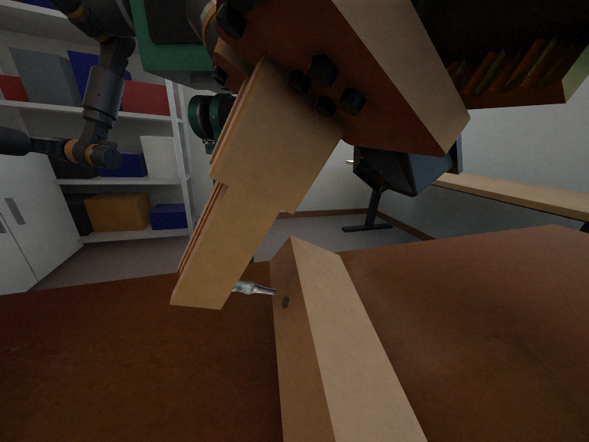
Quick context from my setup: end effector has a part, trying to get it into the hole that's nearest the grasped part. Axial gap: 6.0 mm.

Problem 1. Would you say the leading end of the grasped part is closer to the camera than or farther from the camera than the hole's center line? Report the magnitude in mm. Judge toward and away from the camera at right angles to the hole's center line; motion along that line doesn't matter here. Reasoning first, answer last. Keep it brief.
Leading end at [275, 292], hole at [285, 301]
Gap along the axis ≈ 6.0 mm
Pushed straight in, it lands at [288, 295]
Its miss has a component of 2.0 px closer to the camera
Scale that way ≈ 1.34 px/mm
Offset = 2.0 / 1.34 = 1.5 mm
=> Closer, 1.5 mm

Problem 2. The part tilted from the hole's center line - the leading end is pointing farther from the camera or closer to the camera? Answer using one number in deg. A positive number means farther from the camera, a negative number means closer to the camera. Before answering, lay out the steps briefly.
Leading end at [275, 292]
10 mm back along its center line: [251, 287]
If it were straight, that would be at [251, 286]
The difference has a component of 0.5 px closer to the camera
At about 1.05 px/mm, that's 0.5 / 1.05 = 0.5 mm
Its rear end leans asin(0.5 / 10) = 3° that way, so its leading end points farther from the camera
=> 3

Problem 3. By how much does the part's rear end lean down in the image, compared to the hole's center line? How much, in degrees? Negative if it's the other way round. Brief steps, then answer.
Leading end at [275, 292]
10 mm back along its center line: [251, 287]
If it were straight, that would be at [251, 286]
The difference has a component of 1.3 px down in the image
At about 3.02 px/mm, that's 1.3 / 3.02 = 0.4 mm
Its rear end leans asin(0.4 / 10) = 2° that way, so its leading end points up in the image
=> 2

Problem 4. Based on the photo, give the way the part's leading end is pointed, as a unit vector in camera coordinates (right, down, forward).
[0.80, 0.34, 0.50]

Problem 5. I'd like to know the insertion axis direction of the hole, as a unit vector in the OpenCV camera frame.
[0.81, 0.37, 0.45]
